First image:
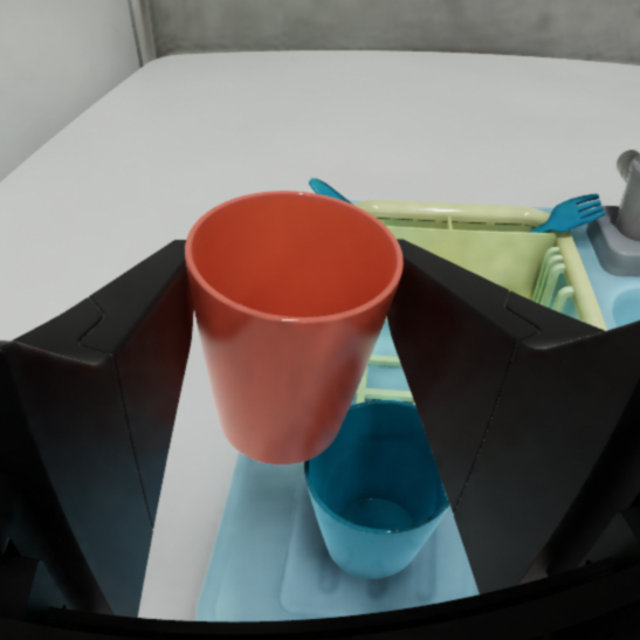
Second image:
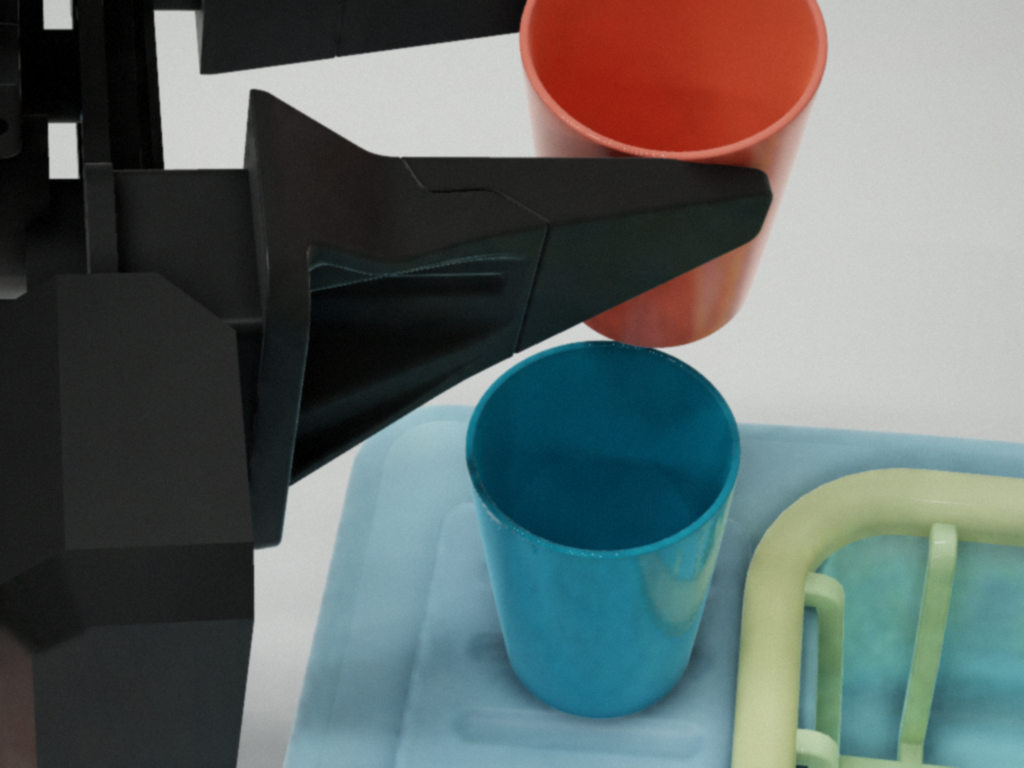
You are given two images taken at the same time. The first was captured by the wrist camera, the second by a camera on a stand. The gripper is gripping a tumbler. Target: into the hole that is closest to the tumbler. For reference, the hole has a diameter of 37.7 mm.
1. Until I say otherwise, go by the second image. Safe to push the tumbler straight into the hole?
No. Swing the tumbler's top 8° further from the camera, pivoting on its bottom. Move the tumbler 6.8 mm to the left and 26.8 mm nearer to the camera. Then push it straight in.
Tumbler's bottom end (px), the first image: (279,414)
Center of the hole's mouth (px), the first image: (384,461)
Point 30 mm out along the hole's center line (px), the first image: (393,391)
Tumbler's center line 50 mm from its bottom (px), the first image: (293,258)
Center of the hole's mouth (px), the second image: (603,444)
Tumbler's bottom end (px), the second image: (653,265)
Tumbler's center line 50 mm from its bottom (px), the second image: (672,50)
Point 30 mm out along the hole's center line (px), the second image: (605,309)
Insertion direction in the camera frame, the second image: [0.02, 0.64, 0.77]
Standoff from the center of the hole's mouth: 10.1 mm
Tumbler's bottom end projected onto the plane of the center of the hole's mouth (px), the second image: (651,309)
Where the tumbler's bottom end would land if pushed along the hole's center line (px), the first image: (282,436)
